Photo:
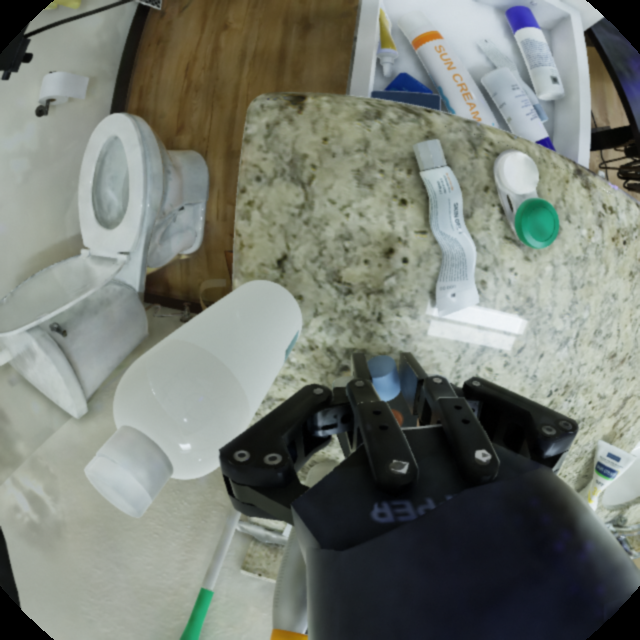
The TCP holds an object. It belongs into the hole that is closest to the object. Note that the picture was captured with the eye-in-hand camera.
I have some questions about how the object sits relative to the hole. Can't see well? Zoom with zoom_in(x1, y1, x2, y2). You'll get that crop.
zoom_in(340, 350, 470, 480)
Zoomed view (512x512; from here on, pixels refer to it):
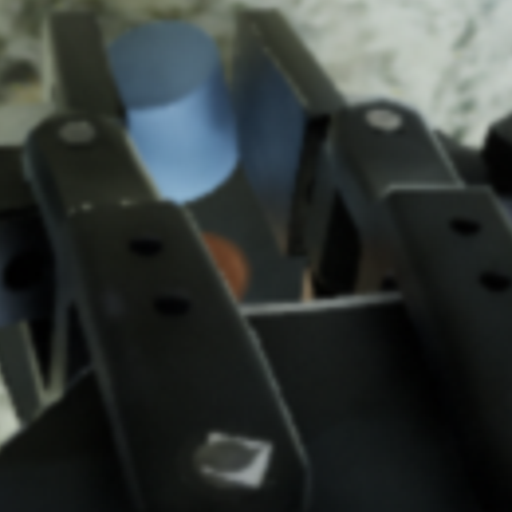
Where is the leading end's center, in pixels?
(176,155)
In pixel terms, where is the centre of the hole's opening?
(175,282)
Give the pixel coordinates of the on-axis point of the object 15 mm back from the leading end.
(158,86)
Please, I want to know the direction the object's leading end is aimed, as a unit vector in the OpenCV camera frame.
[0.32, 0.83, 0.46]
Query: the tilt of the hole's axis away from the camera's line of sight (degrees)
48 degrees
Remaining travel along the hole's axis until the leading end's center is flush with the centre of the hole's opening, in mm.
17.1 mm
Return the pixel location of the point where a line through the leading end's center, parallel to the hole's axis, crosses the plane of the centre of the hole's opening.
(193,236)
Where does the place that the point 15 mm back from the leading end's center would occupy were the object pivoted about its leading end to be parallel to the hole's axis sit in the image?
(158,76)
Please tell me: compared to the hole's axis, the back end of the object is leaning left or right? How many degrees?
Left, 2 degrees
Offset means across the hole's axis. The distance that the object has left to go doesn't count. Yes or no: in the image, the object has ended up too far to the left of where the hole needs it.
No
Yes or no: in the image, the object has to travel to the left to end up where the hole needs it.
Yes
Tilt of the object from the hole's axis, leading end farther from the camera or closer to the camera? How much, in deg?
Farther, 9 degrees
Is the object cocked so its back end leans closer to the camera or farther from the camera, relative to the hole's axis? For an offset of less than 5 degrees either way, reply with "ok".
Closer
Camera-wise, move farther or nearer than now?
Nearer
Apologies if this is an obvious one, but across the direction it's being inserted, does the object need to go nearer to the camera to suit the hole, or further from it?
nearer
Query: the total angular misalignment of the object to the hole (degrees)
9 degrees
